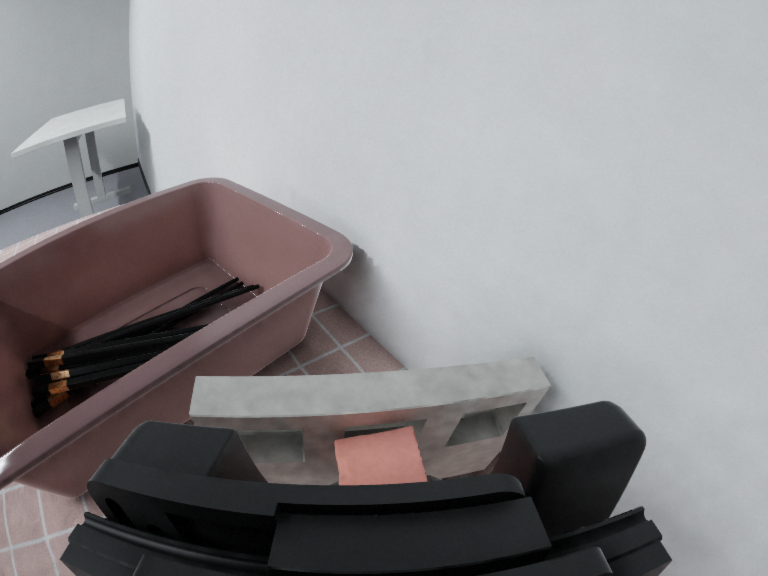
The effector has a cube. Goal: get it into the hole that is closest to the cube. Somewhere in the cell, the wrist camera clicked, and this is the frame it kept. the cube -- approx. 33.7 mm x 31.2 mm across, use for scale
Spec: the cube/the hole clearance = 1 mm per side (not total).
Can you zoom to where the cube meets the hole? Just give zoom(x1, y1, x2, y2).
zoom(270, 320, 470, 520)
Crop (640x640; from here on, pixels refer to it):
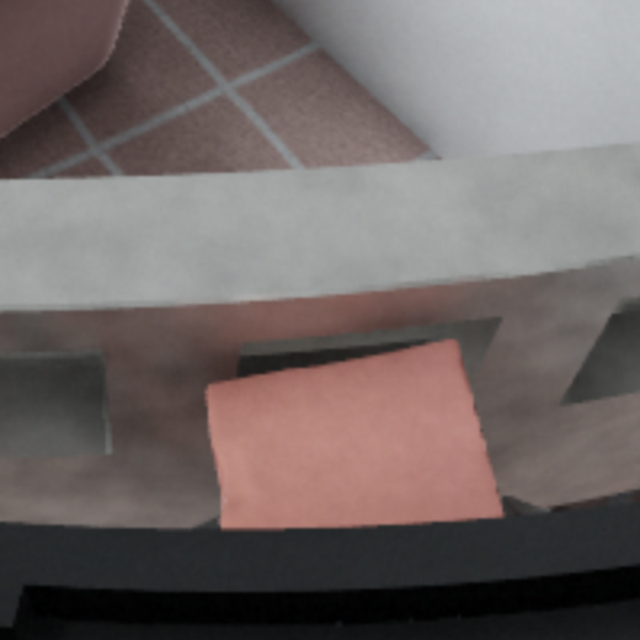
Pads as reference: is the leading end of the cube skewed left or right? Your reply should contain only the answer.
Left
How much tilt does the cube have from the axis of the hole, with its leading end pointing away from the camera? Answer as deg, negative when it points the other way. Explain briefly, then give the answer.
Leading end at [342, 411]
10 mm back along its center line: [354, 473]
If it were straight, that would be at [355, 474]
The difference has a component of 1.2 px closer to the camera
At about 2.61 px/mm, that's 1.2 / 2.61 = 0.5 mm
Its back end leans asin(0.5 / 10) = 3° that way, so its leading end points farther from the camera
Answer: 3
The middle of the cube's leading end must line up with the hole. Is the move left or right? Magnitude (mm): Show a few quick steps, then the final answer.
Leading end at [342, 411], hole at [358, 388]
Gap along the axis ≈ 3.3 mm
Pushed straight in, it lands at [337, 391]
Its miss has a component of 21.1 px left
Scale that way ≈ 7.0 px/mm
Offset = 21.1 / 7.0 = 3.0 mm
Answer: Right, 3.0 mm
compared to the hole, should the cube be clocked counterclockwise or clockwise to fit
clockwise
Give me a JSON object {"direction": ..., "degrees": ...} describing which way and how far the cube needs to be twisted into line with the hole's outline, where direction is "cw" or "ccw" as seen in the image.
{"direction": "cw", "degrees": 13}
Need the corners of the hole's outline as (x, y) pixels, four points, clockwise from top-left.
[240, 342], [503, 316], [454, 422], [229, 447]
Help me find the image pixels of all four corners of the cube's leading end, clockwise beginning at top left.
[203, 380], [456, 334], [460, 434], [243, 474]
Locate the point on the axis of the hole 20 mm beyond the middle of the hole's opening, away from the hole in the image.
[387, 513]
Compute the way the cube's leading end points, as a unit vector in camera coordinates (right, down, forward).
[-0.17, -0.58, 0.80]
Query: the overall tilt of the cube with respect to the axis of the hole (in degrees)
3°
